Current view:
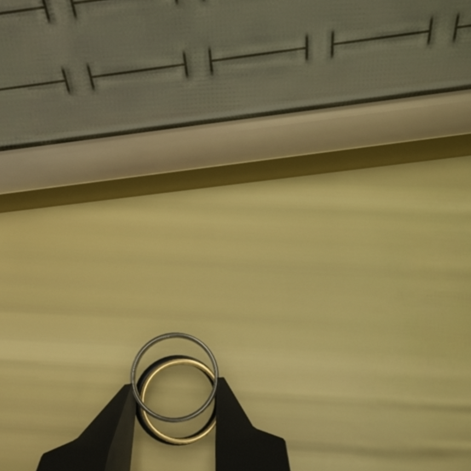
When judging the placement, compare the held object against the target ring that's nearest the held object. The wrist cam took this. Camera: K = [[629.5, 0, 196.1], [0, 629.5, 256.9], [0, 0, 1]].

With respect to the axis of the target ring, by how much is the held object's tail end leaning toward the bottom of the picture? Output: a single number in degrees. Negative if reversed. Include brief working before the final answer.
Leading end at (175, 377)
10 mm back along its center line: (170, 372)
If it were straight, that would be at (171, 372)
The difference has a component of 0.9 px toward the top of the picture
At about 4.53 px/mm, that's 0.9 / 4.53 = 0.2 mm
Its tail end leans asin(0.2 / 10) = 1° that way, so its leading end points toward the bottom of the picture
Answer: -1
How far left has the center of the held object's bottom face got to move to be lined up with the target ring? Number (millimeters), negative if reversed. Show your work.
Leading end at (175, 377), target ring at (181, 400)
Gap along the axis ≈ 12.9 mm
Pushed straight on, it lands at (179, 382)
Its miss has a component of 1.7 px left
Scale that way ≈ 3.88 px/mm
Offset = 1.7 / 3.88 = 0.4 mm
Answer: -0.4
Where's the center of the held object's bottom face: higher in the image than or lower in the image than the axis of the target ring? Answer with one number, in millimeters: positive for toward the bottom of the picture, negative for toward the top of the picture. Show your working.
Leading end at (175, 377), target ring at (181, 400)
Gap along the axis ≈ 12.9 mm
Pushed straight on, it lands at (179, 382)
Its miss has a component of 17.4 px toward the top of the picture
Scale that way ≈ 3.97 px/mm
Offset = 17.4 / 3.97 = 4.4 mm
Answer: -4.4
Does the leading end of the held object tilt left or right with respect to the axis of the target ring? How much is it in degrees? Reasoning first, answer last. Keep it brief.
Leading end at (175, 377)
10 mm back along its center line: (170, 372)
If it were straight, that would be at (171, 372)
The difference has a component of 0.5 px left
At about 4.47 px/mm, that's 0.5 / 4.47 = 0.1 mm
Its tail end leans asin(0.1 / 10) = 1° that way, so its leading end points right
Answer: Right, 1°
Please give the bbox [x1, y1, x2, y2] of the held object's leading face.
[131, 334, 219, 422]
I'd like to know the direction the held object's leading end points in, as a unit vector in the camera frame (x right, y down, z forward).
[0.07, 0.31, 0.95]
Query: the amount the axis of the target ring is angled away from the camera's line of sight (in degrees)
6°
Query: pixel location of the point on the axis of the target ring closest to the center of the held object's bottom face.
(176, 396)
